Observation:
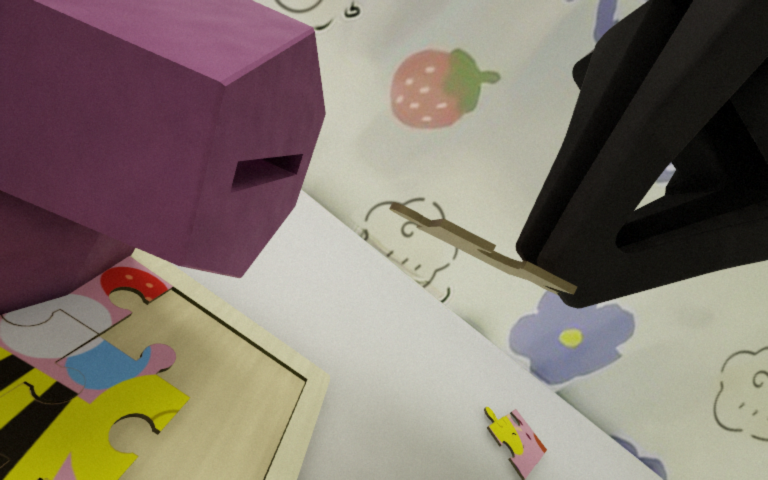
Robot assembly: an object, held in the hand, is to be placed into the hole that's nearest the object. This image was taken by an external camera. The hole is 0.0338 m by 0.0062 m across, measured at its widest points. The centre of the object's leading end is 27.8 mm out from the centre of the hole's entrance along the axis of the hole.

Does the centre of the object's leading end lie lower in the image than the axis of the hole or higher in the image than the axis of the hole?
higher

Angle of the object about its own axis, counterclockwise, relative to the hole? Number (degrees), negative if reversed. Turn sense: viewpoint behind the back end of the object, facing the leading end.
-18

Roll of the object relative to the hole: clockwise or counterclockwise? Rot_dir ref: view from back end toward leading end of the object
clockwise

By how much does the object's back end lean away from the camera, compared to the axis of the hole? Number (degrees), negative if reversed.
4

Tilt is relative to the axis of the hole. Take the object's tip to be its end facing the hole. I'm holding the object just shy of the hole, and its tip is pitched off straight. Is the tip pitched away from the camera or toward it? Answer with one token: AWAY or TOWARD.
TOWARD

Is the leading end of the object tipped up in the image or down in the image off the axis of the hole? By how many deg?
up, 3 degrees

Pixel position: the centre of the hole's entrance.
[274, 169]

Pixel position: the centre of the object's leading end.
[390, 205]

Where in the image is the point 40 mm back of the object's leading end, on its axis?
[538, 280]

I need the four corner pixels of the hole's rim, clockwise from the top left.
[238, 161], [303, 153], [296, 174], [229, 193]

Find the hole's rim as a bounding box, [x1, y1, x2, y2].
[229, 153, 303, 193]

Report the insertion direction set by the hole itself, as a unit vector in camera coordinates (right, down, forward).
[-0.92, -0.40, -0.02]

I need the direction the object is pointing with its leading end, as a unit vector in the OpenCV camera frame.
[-0.89, -0.44, -0.09]

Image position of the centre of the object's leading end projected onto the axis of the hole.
[385, 217]

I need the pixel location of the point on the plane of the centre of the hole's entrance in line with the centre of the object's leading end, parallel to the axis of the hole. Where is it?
[279, 156]
